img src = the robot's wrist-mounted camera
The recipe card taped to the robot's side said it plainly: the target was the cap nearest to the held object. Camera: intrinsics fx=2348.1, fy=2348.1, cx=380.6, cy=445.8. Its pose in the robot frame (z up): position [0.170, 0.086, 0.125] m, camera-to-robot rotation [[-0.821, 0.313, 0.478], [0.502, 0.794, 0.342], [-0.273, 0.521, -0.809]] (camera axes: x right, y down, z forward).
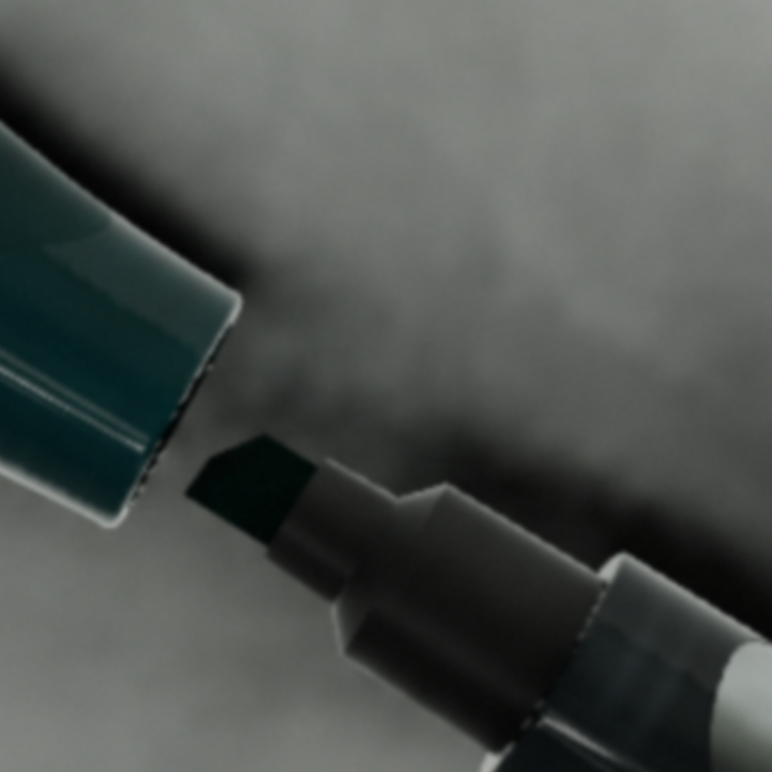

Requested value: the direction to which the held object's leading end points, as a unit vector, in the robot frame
[0.54, -0.84, -0.05]

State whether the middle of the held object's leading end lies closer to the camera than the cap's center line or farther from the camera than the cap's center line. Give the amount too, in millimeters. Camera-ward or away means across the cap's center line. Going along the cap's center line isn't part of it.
Can't tell exactly from this view: somewhere between 23.0 mm closer and 2.0 mm farther. I'd look again from closer, or from another side.

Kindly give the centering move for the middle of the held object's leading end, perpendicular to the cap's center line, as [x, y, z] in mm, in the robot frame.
[0.2, 0.1, -3.2]

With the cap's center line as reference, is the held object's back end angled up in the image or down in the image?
Down

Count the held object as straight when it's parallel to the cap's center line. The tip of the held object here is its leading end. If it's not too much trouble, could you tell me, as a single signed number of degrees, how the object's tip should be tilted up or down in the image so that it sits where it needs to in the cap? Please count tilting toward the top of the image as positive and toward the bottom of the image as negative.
-2.8°

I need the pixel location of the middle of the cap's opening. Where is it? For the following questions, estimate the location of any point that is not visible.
(179,414)

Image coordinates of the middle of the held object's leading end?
(203,461)

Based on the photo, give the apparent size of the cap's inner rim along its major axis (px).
220 px

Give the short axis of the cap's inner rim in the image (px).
8 px

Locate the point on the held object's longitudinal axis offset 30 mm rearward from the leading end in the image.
(626,724)

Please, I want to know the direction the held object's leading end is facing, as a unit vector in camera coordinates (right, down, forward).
[-0.85, -0.53, 0.01]

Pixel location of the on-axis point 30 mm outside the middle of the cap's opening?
(602,649)

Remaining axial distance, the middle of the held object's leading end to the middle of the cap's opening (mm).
2.8 mm

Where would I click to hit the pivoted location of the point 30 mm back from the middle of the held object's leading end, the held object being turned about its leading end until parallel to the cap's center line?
(634,700)

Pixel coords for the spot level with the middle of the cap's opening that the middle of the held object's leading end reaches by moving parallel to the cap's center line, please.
(163,439)
